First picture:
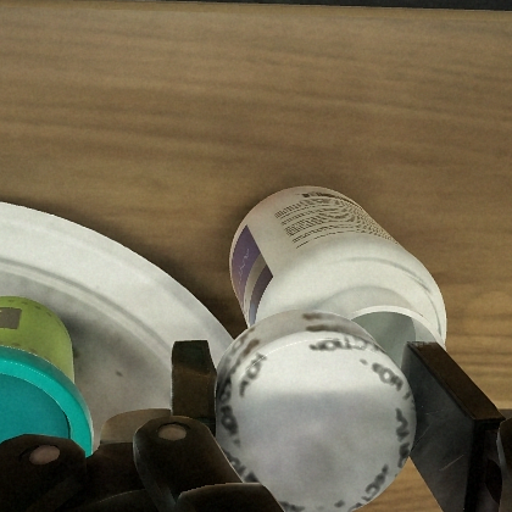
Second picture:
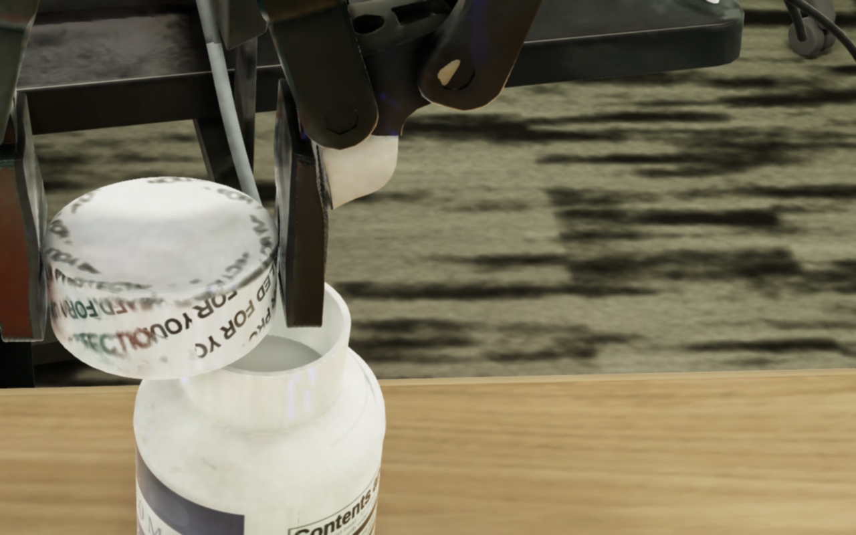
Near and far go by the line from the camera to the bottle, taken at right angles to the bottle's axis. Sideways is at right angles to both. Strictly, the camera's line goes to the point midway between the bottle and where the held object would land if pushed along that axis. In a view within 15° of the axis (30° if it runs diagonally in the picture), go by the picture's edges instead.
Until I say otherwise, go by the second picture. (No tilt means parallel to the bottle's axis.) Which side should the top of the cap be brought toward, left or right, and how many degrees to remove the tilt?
Right, 2°

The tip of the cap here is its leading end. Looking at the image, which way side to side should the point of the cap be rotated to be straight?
Left

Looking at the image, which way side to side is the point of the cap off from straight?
Right

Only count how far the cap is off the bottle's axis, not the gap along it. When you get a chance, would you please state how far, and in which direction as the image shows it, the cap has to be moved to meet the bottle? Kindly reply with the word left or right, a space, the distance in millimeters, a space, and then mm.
right 17.3 mm

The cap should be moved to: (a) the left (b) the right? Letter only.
b

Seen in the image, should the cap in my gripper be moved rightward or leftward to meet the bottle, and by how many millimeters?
Rightward, 17.3 mm

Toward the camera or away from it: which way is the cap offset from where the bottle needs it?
Toward

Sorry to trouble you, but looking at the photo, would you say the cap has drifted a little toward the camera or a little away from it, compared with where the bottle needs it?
toward

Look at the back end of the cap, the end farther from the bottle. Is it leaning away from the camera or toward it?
Away

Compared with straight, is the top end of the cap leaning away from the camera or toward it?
Away

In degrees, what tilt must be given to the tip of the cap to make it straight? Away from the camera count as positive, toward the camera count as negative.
+5°
